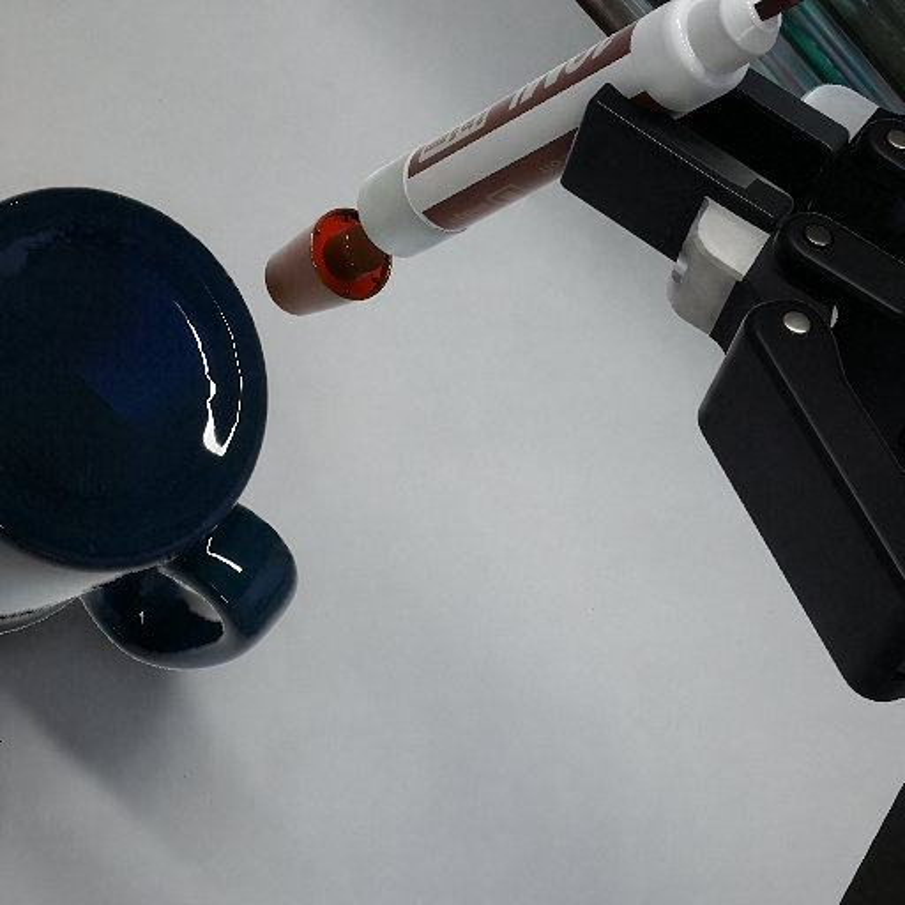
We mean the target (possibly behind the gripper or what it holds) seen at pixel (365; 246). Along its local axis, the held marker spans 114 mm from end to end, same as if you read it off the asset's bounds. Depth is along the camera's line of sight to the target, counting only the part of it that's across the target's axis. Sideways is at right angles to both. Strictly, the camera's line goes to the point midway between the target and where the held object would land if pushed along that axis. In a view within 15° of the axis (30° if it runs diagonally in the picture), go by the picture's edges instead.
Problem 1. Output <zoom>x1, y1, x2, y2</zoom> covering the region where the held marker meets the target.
<zoom>290, 90, 590, 390</zoom>
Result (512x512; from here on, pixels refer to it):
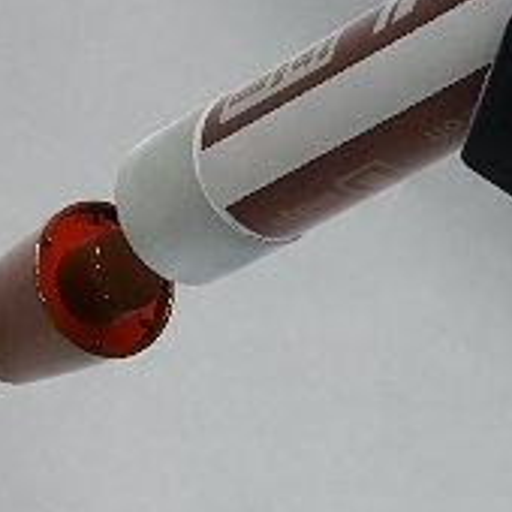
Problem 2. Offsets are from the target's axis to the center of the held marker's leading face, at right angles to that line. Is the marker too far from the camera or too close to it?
Too close to the camera, by 1.9 mm.
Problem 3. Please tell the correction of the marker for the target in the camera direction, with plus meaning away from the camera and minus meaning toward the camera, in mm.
+1.9 mm
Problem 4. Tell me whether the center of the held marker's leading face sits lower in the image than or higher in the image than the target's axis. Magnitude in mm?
Higher, 3.1 mm
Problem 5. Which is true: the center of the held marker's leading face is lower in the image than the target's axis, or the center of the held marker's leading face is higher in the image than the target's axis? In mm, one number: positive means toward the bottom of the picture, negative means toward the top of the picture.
-3.1
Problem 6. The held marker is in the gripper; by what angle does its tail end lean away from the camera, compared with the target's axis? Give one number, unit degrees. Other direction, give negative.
3
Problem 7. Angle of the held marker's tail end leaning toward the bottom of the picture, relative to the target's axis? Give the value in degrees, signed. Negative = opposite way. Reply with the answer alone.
-2
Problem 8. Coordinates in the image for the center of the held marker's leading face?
(180, 210)
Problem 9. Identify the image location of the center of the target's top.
(128, 267)
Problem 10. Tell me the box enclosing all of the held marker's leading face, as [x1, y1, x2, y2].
[113, 135, 246, 286]
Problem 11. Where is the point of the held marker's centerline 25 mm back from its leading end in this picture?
(310, 139)
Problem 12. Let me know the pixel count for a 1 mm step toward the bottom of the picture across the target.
8.7
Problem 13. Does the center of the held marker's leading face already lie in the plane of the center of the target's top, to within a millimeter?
No
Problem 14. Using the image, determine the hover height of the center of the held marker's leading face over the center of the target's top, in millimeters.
16.7 mm
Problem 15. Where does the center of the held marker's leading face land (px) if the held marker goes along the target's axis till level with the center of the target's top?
(104, 248)
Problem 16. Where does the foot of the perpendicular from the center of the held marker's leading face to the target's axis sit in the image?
(205, 229)
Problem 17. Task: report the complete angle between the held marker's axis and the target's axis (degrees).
4°
